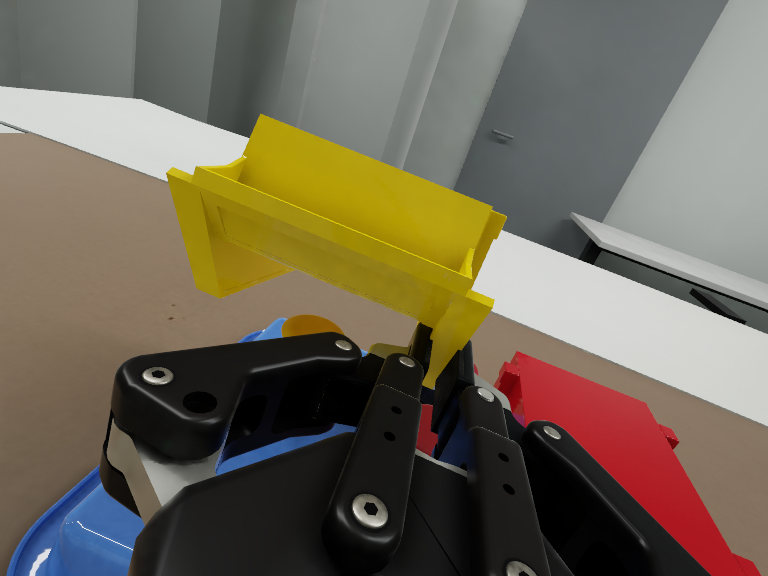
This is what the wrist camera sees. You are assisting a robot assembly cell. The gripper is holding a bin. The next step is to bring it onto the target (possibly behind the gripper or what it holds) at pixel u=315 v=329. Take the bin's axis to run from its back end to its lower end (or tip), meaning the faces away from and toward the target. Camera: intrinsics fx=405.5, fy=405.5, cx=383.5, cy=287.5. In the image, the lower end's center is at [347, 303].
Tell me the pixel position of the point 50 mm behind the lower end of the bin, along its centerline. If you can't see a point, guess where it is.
[378, 224]
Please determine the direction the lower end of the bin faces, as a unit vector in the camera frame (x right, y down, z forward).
[-0.37, 0.91, 0.21]
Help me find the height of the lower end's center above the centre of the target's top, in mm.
23.5 mm
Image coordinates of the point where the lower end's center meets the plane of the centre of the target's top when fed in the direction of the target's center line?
[337, 335]
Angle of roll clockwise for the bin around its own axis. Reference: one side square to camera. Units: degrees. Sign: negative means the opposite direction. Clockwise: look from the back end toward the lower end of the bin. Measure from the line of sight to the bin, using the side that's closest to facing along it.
7
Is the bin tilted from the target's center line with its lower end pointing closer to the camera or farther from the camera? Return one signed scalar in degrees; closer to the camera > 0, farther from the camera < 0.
12
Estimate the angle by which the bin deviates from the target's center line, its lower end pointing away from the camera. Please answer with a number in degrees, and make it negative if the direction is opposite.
-12
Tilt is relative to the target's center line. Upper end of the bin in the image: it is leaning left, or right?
right
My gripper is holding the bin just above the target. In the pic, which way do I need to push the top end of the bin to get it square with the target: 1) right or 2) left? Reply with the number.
2
